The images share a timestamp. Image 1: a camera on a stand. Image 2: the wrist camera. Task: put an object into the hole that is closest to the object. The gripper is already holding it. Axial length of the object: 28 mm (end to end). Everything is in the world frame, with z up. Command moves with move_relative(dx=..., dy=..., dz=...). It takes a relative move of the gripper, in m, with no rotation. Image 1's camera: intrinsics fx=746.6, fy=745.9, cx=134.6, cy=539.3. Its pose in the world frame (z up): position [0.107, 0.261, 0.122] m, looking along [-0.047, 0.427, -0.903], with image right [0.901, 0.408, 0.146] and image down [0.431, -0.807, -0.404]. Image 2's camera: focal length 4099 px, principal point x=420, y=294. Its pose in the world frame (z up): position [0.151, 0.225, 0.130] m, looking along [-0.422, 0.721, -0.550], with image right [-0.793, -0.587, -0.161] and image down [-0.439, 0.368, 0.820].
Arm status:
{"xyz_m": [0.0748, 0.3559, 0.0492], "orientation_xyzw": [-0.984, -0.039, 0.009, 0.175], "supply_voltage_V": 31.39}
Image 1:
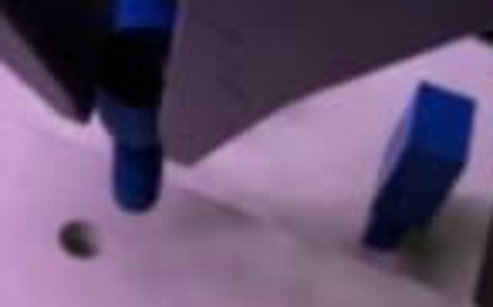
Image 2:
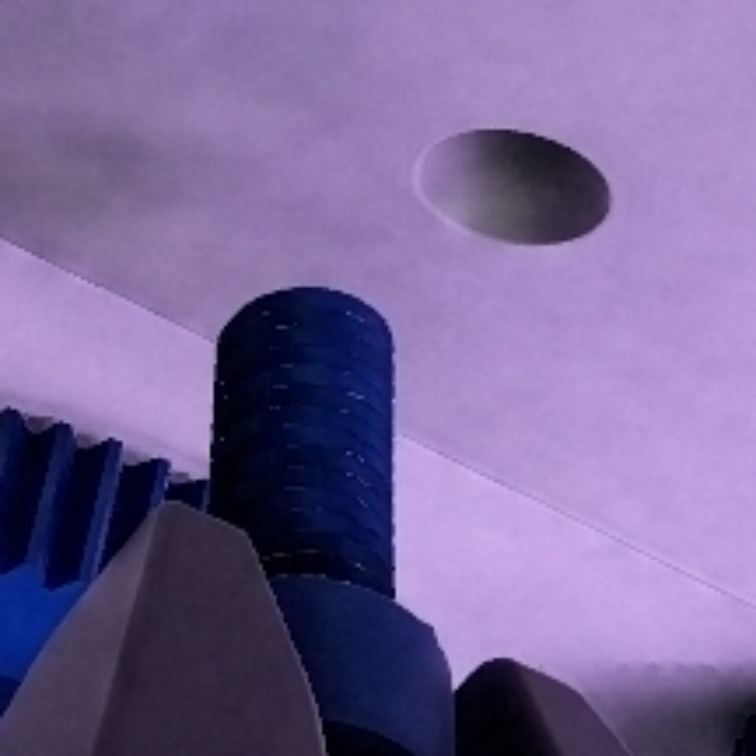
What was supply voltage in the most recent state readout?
31.39 V
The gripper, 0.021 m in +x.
move_relative(dx=0.0210, dy=0.0000, dz=0.0000)
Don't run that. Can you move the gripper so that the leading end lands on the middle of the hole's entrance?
move_relative(dx=-0.0070, dy=-0.0037, dz=-0.0111)
